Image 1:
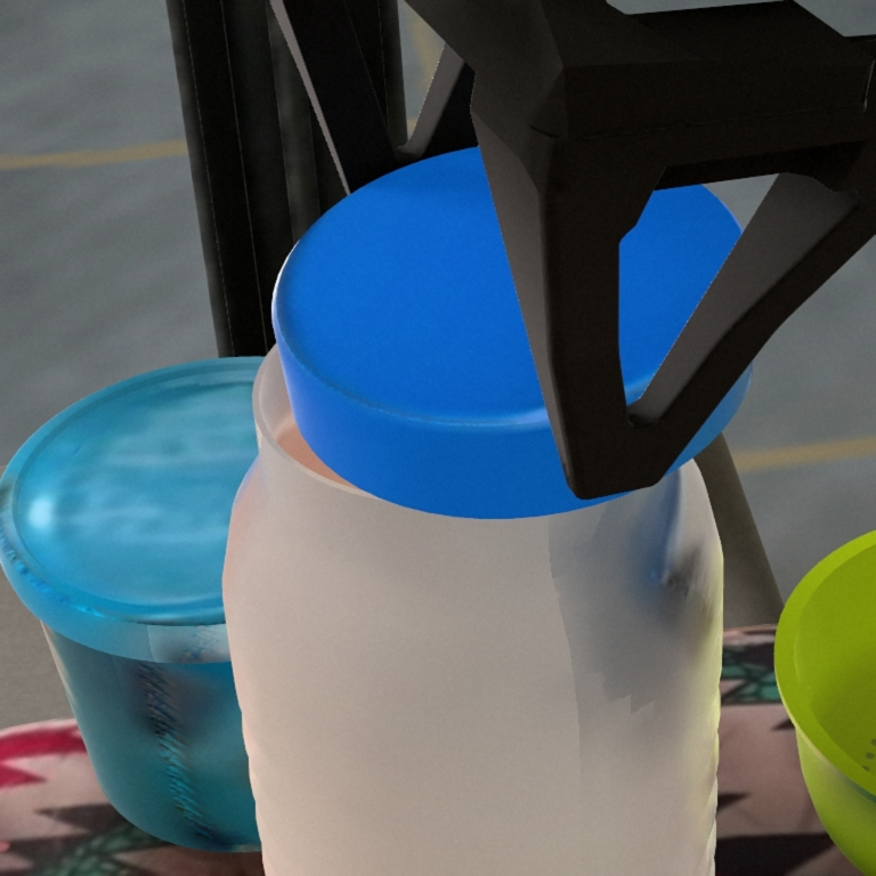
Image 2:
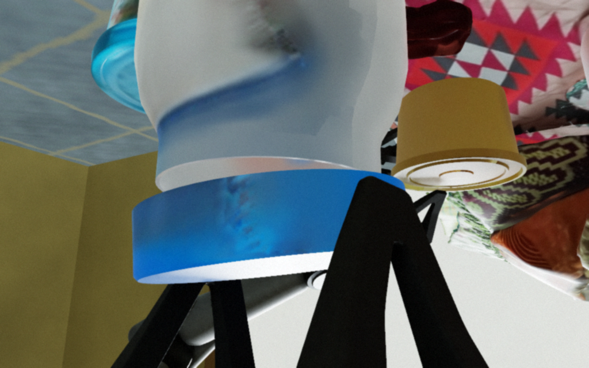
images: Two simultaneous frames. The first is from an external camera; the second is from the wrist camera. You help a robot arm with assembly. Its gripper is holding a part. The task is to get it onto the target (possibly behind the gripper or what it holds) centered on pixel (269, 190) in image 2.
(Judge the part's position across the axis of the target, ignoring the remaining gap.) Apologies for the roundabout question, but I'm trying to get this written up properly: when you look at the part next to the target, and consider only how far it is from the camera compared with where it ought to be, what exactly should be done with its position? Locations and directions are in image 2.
Move it farther from the camera
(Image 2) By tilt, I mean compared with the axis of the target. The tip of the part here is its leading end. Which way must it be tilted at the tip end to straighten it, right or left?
right
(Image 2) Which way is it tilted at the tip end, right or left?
left
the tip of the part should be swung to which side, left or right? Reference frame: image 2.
right
